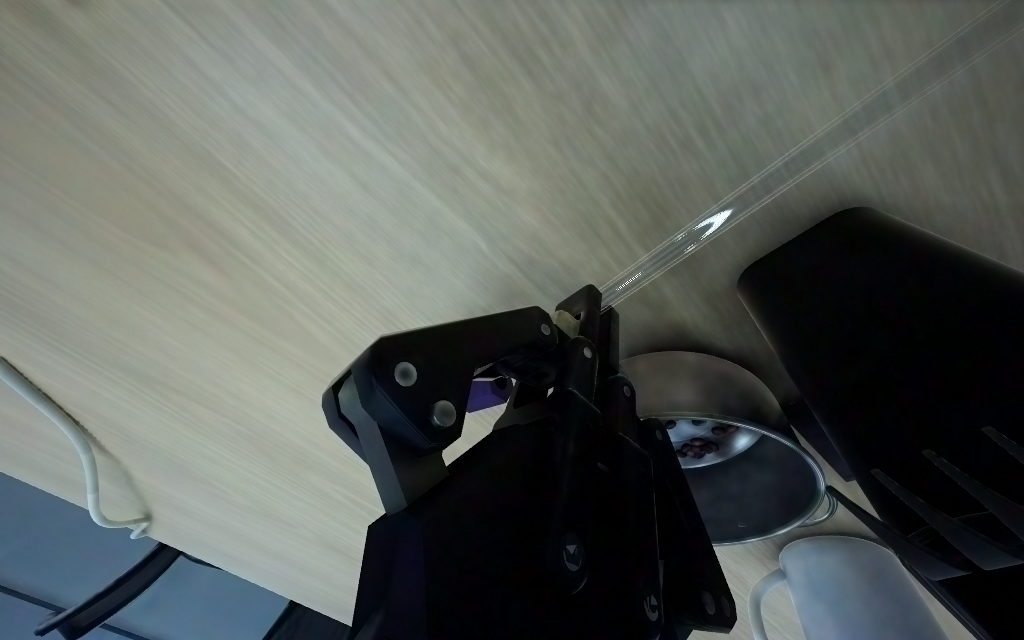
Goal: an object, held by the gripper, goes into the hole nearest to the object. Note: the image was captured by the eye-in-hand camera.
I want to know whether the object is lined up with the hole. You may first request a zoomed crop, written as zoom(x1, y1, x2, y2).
zoom(460, 340, 560, 440)
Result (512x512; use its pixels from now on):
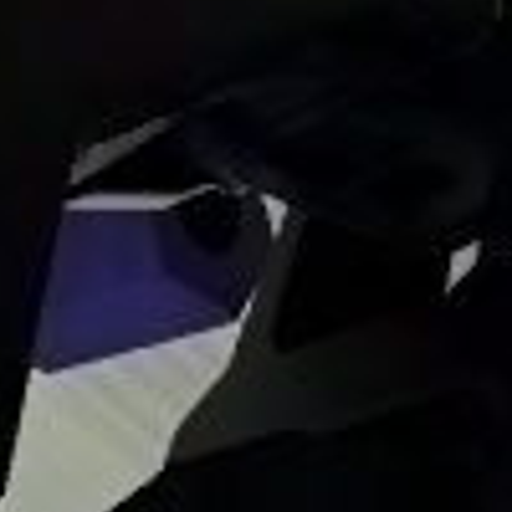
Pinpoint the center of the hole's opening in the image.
(206,197)
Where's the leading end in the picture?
(216,153)
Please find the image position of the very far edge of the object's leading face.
(242,145)
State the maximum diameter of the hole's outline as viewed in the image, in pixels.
118 px
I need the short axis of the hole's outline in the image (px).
63 px
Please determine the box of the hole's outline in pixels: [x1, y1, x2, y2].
[171, 140, 240, 255]
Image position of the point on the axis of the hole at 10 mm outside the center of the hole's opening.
(289,171)
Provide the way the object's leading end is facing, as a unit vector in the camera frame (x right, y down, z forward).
[-0.69, 0.54, 0.47]
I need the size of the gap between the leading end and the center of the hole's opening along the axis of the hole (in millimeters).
2 mm
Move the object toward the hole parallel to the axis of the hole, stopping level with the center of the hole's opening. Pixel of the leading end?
(201,158)
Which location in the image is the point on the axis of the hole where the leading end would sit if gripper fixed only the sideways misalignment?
(222,192)
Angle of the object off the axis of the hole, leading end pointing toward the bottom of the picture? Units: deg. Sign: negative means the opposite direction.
14
